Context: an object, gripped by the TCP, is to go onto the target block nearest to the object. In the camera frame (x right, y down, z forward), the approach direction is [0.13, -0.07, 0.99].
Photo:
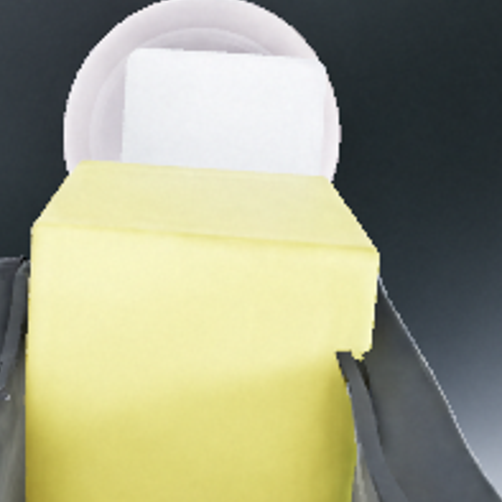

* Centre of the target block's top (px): (220, 150)
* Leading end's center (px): (193, 286)
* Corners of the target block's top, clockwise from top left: (130, 50), (327, 61), (312, 252), (118, 236)
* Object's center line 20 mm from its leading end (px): (192, 344)
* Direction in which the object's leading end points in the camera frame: [0.11, -0.19, 0.98]
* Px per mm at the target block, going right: 6.0
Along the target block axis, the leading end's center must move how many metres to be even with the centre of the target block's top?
Unclear when looking along the axis: probably 0.013 to 0.028 m. A side view would settle it.
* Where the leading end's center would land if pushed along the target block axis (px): (196, 254)
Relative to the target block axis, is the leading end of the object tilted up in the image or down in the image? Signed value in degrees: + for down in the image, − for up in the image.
-7
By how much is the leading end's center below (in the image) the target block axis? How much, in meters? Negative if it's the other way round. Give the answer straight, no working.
+0.018
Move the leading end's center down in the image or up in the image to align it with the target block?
Up
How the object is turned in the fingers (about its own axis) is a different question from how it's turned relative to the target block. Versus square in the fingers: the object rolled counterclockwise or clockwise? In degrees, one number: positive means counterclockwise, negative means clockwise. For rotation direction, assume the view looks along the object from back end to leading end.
-7
